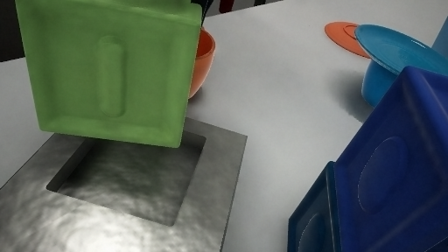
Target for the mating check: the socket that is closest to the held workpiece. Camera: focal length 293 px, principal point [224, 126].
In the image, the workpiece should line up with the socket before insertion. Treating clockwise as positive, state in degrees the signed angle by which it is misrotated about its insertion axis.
-13°

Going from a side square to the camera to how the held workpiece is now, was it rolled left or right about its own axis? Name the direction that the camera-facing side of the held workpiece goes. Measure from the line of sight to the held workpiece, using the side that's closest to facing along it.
left

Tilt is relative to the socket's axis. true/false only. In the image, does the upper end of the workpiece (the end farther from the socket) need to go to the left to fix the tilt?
true

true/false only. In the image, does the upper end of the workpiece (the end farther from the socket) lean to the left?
false

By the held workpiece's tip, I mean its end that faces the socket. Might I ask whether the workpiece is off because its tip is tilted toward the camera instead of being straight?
Yes

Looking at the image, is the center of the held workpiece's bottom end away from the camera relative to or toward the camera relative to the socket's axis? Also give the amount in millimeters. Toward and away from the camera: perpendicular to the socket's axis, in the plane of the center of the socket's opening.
away, 17.4 mm

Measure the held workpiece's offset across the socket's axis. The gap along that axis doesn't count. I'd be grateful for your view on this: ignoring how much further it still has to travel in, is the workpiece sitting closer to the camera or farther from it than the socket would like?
farther

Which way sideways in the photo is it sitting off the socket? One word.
left

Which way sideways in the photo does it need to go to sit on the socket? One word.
right
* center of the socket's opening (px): [137, 159]
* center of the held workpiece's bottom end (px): [126, 105]
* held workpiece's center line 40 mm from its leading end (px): [129, 20]
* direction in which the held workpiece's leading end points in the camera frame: [-0.21, 0.79, 0.57]
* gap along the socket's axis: 19.1 mm
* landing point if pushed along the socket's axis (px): [127, 133]
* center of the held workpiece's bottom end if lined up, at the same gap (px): [137, 131]
